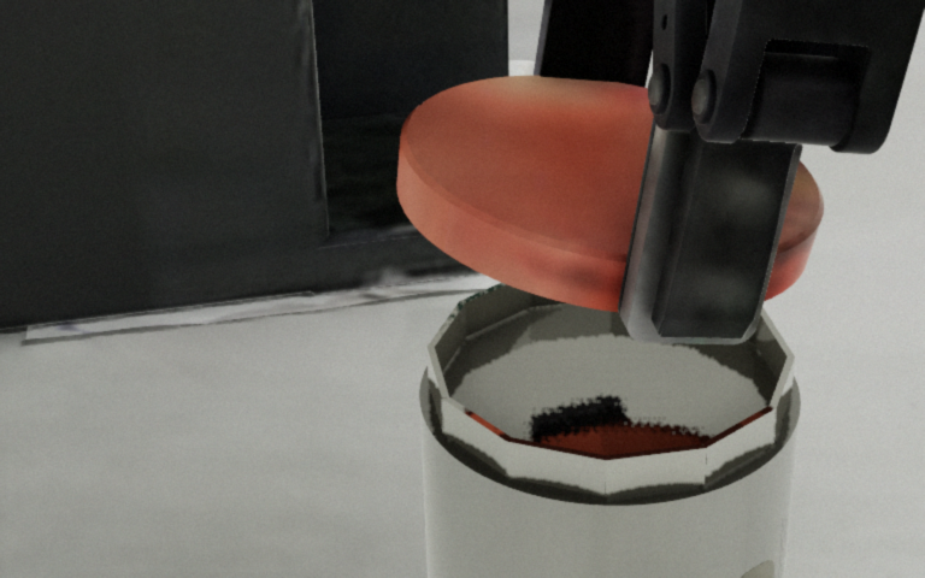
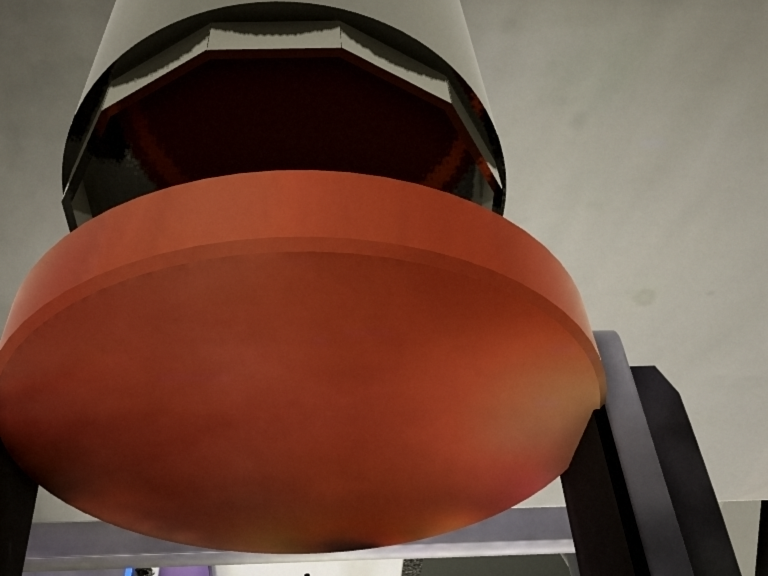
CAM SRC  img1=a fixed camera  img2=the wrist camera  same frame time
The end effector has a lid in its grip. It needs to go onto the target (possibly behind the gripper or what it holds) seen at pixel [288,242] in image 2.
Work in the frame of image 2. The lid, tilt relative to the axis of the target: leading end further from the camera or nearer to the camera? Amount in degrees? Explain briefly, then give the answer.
Leading end at (305, 372)
10 mm back along its center line: (305, 437)
If it were straight, that would be at (305, 430)
The difference has a component of 8.2 px further from the camera
At about 4.95 px/mm, that's 8.2 / 4.95 = 1.7 mm
Its back end leans asin(1.7 / 10) = 10° that way, so its leading end points nearer to the camera
Final answer: Nearer, 10°
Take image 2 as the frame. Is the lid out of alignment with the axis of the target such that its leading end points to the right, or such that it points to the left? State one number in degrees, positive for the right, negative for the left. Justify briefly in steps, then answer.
Leading end at (305, 372)
10 mm back along its center line: (305, 437)
If it were straight, that would be at (305, 430)
The difference has a component of 0.3 px to the right
At about 7.88 px/mm, that's 0.3 / 7.88 = 0.0 mm
Its back end leans asin(0.0 / 10) = 0° that way
Final answer: 0
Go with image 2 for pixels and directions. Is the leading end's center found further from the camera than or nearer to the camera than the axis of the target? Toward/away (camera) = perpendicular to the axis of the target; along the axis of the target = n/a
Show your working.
Image 2: leading end at (305, 372), target at (288, 242)
Image 1: leading end at (602, 209), target at (609, 351)
Let g be the gap along the axis, d the offset away from image 2's camera, and s the offset to the right in image 2
s ≈ 2.8 mm
In image 2 it looks 17.4 mm out along the axis: 0.63 g + 0.77 d - 0.01 s = 17.4
In image 1 it looks -1.7 mm across the axis (right is positive): 0.98 d - 0.2 s = -1.7
Solving: g = 29.1 mm, d = -1.2 mm
Final answer: Nearer
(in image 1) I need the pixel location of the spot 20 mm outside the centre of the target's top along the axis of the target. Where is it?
(611, 259)
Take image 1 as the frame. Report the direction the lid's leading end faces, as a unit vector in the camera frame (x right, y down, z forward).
[-0.14, 0.87, 0.48]
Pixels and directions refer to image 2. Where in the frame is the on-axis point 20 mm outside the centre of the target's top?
(286, 331)
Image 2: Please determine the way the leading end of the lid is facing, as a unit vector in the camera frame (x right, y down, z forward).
[-0.05, -0.79, 0.62]
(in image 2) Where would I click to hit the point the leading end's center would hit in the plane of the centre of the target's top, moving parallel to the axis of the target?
(306, 236)
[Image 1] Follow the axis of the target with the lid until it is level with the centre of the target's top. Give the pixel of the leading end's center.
(600, 344)
